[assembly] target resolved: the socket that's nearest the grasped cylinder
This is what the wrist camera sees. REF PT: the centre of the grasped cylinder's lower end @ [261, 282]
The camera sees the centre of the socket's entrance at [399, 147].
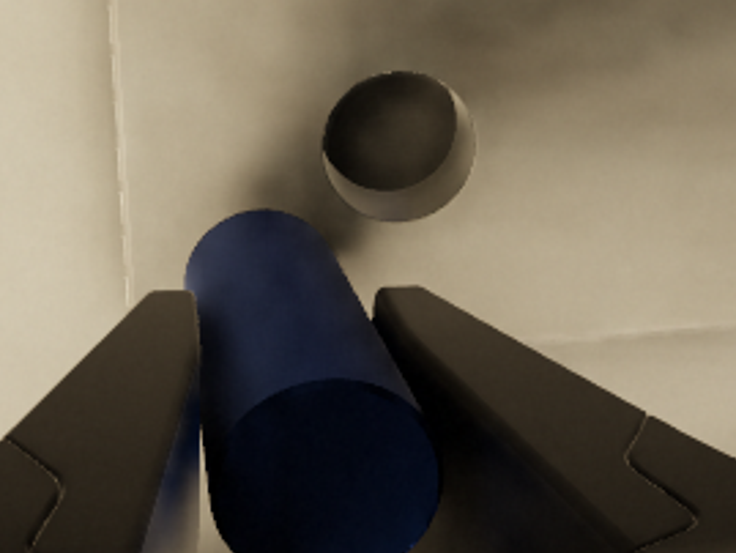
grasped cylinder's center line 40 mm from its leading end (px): [311, 437]
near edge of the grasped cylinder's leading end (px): [246, 209]
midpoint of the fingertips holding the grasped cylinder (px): [268, 344]
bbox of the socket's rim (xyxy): [323, 72, 474, 221]
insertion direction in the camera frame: [0.04, -0.14, 0.99]
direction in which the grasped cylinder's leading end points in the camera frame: [-0.06, -0.12, 0.99]
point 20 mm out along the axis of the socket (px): [421, 193]
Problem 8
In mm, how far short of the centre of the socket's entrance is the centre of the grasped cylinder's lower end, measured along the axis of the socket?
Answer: Can't tell exactly from nearly end-on: about 0 to 13 mm. A look from the side would settle it.
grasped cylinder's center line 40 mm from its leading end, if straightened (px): [258, 450]
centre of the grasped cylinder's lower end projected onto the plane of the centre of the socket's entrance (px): [261, 261]
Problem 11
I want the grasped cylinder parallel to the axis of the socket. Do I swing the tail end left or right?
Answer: left
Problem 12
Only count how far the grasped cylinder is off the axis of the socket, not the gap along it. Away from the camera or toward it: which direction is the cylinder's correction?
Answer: Toward the camera.
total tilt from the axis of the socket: 6°
